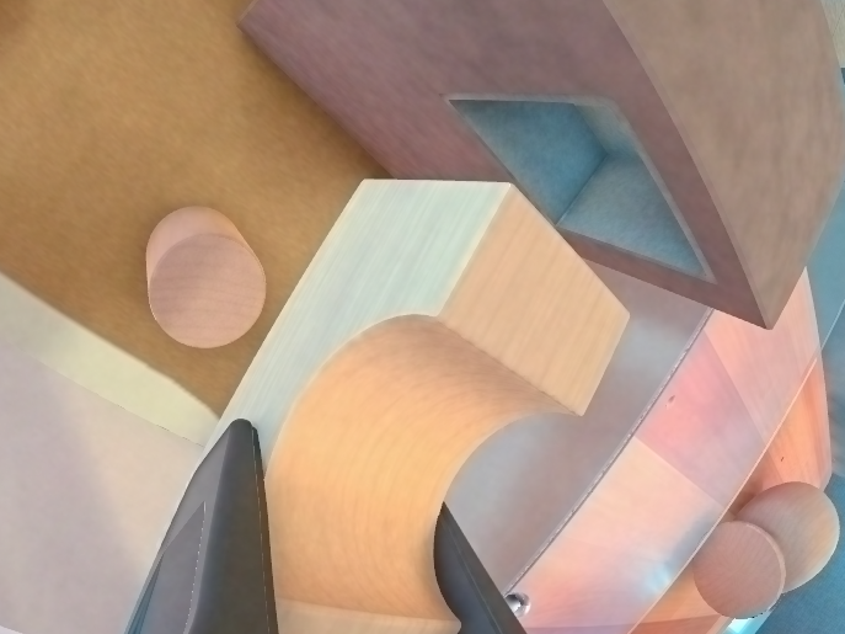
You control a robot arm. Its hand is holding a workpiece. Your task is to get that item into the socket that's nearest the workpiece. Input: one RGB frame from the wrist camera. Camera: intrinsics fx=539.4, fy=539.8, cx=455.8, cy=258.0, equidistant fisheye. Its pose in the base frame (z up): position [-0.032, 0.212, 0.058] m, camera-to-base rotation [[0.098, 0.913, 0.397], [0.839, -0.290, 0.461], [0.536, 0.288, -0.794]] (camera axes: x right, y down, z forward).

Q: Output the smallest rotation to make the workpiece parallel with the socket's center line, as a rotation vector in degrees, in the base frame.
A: [8, 6, -3]

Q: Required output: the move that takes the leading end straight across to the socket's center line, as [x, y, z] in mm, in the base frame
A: [3.4, 2.5, 1.0]

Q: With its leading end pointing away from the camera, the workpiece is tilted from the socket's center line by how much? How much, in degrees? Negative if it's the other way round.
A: 6.1

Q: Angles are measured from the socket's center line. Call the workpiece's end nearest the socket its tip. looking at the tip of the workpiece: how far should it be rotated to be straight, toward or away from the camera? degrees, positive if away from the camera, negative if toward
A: -6.1°

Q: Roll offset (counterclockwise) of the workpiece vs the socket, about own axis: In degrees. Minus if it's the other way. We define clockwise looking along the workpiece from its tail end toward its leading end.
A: -2.0

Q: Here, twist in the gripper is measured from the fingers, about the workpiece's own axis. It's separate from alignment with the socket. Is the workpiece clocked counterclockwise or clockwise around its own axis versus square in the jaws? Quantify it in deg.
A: Clockwise, 4.6°

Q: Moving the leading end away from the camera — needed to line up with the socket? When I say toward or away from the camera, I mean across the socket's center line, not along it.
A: Yes

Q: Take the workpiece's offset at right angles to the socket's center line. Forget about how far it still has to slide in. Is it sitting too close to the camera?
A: Yes

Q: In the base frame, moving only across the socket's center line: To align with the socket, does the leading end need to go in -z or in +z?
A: +z

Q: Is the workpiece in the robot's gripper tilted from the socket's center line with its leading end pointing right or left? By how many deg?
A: Left, 8.8°

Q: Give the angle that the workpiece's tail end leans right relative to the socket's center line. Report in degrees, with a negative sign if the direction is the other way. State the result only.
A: 8.8

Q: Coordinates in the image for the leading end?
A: (493, 242)

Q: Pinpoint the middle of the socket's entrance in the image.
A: (574, 182)

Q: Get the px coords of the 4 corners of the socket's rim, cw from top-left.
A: (447, 99), (608, 104), (707, 277), (555, 225)

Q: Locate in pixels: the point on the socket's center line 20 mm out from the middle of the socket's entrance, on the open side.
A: (490, 293)

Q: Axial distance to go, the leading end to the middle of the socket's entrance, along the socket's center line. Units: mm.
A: 14.6 mm

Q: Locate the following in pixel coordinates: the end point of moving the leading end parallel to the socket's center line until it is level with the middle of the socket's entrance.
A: (556, 161)
